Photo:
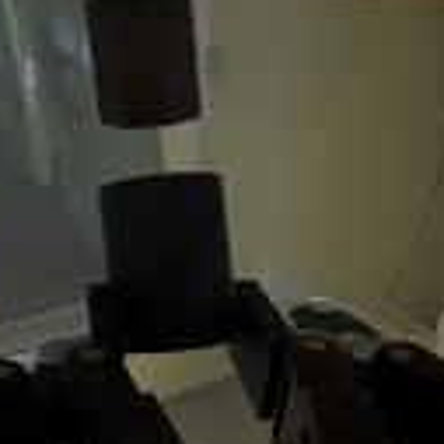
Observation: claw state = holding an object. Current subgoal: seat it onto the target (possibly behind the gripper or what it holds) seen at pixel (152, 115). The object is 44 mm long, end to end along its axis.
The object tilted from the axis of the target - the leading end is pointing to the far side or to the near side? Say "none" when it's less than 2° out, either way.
Far side

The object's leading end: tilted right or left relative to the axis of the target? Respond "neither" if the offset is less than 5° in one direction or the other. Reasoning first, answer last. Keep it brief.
Leading end at (159, 184)
30 mm back along its center line: (170, 294)
If it were straight, that would be at (167, 281)
The difference has a component of 2.5 px right
At about 3.57 px/mm, that's 2.5 / 3.57 = 0.7 mm
Its tail end leans asin(0.7 / 30) = 1° that way, so its leading end points left
=> neither

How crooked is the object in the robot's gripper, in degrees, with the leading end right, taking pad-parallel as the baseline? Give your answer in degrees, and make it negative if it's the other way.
-5
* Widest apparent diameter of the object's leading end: 127 px
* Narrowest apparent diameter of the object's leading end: 19 px
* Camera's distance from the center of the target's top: 17.3 cm
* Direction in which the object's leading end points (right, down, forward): [-0.10, -0.99, 0.07]
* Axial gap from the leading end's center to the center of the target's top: 17.7 mm
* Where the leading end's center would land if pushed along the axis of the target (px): (153, 120)
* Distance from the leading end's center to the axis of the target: 5.9 mm
